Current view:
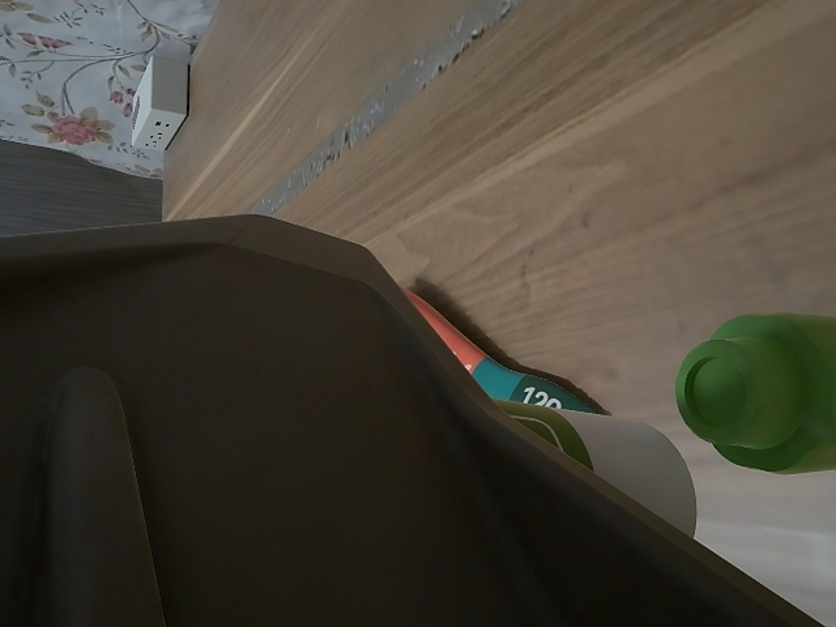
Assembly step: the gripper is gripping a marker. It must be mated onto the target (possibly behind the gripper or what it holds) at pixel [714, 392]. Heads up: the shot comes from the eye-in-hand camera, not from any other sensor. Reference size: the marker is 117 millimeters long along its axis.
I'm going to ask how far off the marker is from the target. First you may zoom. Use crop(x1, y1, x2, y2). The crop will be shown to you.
crop(436, 227, 836, 627)
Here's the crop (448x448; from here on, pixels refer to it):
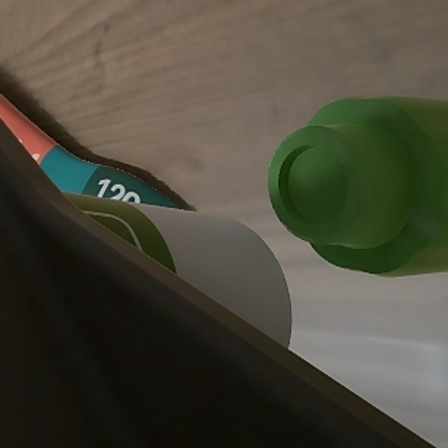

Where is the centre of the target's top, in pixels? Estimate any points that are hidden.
(311, 184)

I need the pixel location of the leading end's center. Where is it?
(213, 309)

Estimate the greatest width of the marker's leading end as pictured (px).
195 px

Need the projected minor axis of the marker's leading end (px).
150 px

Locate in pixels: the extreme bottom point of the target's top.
(320, 245)

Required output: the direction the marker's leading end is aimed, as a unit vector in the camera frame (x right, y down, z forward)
[0.82, 0.18, 0.54]

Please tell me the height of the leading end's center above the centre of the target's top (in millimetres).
5.1 mm

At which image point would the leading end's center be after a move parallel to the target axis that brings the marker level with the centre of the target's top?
(251, 305)

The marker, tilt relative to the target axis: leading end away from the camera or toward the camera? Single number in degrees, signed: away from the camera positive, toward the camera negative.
4.3

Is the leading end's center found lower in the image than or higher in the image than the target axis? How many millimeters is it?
Lower, 10.5 mm

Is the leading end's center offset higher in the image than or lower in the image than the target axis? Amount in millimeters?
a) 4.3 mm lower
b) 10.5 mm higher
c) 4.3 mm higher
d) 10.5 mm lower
d

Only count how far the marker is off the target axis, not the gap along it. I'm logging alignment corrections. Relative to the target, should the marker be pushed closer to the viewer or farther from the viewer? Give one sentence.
It should be pushed closer to the viewer.

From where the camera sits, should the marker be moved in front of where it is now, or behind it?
in front
